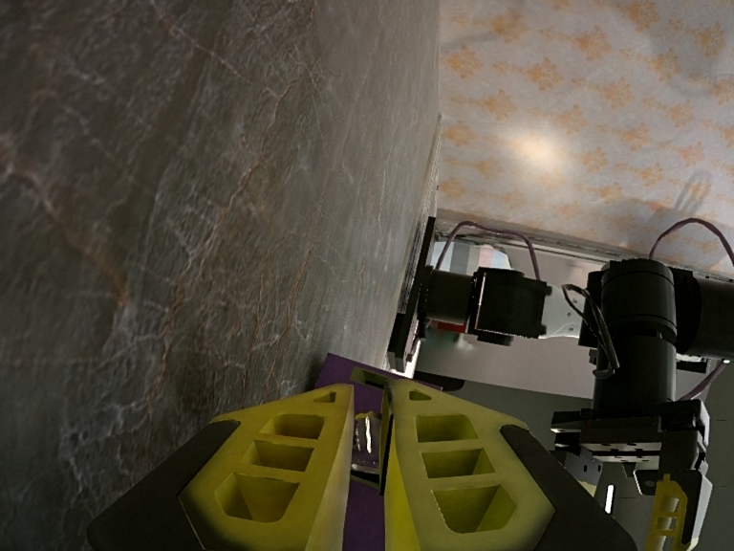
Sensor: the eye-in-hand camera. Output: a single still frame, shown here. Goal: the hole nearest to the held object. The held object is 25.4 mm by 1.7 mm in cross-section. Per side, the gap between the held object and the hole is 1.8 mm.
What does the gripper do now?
Swing the held object's tail end 5° to the left and 17° toward the bottom of the picture, pivoting on its leading end. Turn it 11° clockwise, as seen from its tail end. Shift the held object 0.66 cm to the left. Then guide it straight in.
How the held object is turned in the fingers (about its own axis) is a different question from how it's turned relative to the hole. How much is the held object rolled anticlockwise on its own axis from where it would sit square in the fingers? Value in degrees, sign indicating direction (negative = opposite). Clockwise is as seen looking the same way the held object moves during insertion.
-9
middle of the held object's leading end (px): (371, 471)
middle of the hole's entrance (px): (358, 473)
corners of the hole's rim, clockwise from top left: (327, 455), (395, 479), (390, 491), (323, 467)
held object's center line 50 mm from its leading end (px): (370, 415)
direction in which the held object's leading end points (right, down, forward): [0.02, 0.72, 0.69]
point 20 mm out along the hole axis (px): (350, 473)
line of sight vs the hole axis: 8°
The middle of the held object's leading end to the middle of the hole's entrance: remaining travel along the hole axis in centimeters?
Hard to tell from nearly end-on: about 0.00 to 1.50 cm. A side view would help.
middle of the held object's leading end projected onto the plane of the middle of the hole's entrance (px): (375, 471)
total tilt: 18°
